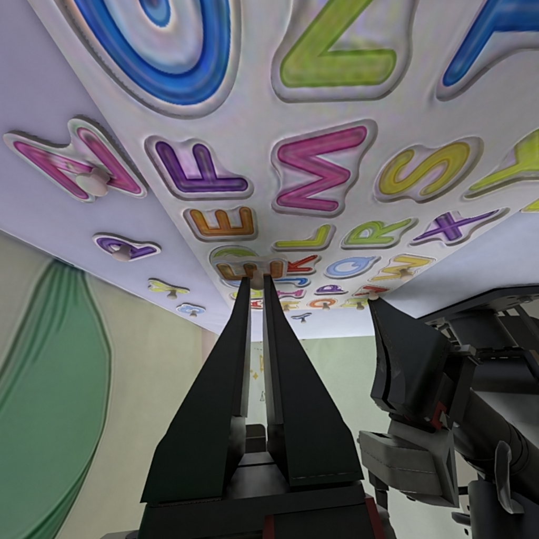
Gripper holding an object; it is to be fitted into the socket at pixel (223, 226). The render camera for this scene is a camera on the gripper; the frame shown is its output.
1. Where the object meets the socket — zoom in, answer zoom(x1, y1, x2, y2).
zoom(140, 150, 370, 380)
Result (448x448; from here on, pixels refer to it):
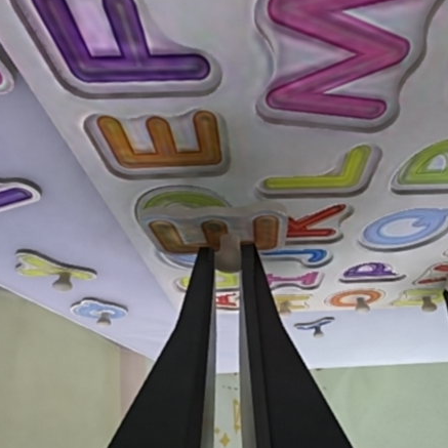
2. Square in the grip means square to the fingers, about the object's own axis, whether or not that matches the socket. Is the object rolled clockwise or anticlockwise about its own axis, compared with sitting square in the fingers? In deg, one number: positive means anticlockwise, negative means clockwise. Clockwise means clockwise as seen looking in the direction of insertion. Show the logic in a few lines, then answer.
Across its leading end, its midline runs from (149, 230) to (286, 224)
Square in the fingers, that would run from (147, 226) to (285, 228)
So it's rolled about 7° anticlockwise
Final answer: 7
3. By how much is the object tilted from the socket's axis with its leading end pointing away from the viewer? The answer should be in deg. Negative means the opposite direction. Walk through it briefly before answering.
If it were straight, the object would be seen about 59° from end-on
It's seen about 63° from end-on
Its rear end leans 63 - 59 = 4° away from the viewer, so its leading end points toward the viewer
Final answer: -4
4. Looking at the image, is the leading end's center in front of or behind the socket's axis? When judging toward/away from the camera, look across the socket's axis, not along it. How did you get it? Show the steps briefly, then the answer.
Leading end at (217, 227), socket at (163, 149)
Gap along the axis ≈ 27.2 mm
Pushed straight in, it lands at (219, 164)
Its miss has a component of 8.7 px away from the viewer
Scale that way ≈ 1.95 px/mm
Offset = 8.7 / 1.95 = 4.5 mm
Final answer: Behind
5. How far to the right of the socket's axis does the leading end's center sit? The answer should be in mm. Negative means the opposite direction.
20.0
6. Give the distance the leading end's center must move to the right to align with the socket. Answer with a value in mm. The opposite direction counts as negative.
-20.0
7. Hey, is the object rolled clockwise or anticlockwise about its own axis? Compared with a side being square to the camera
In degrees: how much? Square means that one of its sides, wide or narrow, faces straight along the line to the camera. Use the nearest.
Anticlockwise, 8°
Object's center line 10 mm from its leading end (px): (216, 256)
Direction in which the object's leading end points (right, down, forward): [-0.03, -0.90, 0.44]
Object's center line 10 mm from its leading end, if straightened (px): (216, 255)
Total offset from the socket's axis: 20.5 mm
